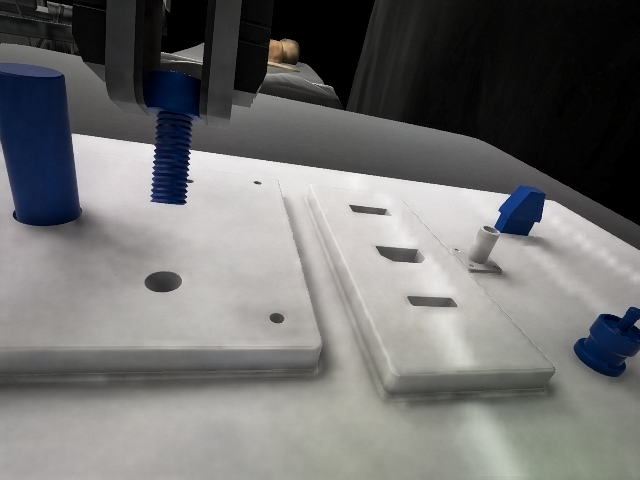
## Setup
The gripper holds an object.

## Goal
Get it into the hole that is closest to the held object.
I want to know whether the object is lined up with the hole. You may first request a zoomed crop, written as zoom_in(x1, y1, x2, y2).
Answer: zoom_in(30, 20, 310, 300)
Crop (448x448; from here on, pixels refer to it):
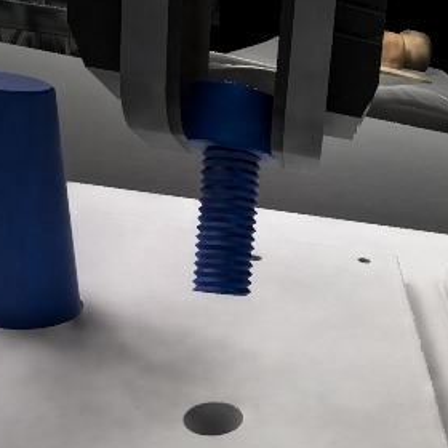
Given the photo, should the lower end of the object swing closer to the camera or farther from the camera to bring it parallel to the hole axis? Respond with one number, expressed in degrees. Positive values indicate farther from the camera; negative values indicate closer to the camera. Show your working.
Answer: If it were straight, the object would be seen about 64° from end-on
It's seen about 88° from end-on
Its back end leans 88 - 64 = 24° farther from the camera, so its lower end points closer to the camera
So: 24
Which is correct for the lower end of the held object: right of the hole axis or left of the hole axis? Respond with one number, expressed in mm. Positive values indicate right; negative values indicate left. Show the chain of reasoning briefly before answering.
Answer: Lower end at (221, 293), hole at (213, 417)
Gap along the axis ≈ 23.0 mm
Pushed straight in, it lands at (220, 418)
Its miss has a component of 6.4 px right
Scale that way ≈ 6.56 px/mm
Offset = 6.4 / 6.56 = 1.0 mm
So: 1.0
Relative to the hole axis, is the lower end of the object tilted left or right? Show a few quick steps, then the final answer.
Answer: Lower end at (221, 293)
20 mm back along its center line: (232, 154)
If it were straight, that would be at (223, 155)
The difference has a component of 10.2 px right
At about 7.92 px/mm, that's 10.2 / 7.92 = 1.3 mm
Its back end leans asin(1.3 / 20) = 4° that way, so its lower end points left
So: Left
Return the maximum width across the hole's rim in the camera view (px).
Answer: 59 px
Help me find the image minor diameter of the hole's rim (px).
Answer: 33 px
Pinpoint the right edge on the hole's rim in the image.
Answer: (242, 416)
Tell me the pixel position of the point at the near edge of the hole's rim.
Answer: (213, 435)
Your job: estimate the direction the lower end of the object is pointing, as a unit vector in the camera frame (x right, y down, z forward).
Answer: [-0.12, 0.99, 0.09]
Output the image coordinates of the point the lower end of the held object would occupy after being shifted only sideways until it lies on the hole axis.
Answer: (214, 292)
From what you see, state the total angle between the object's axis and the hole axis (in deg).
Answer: 24°
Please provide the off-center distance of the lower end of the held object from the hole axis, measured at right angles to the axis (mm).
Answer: 1.0 mm
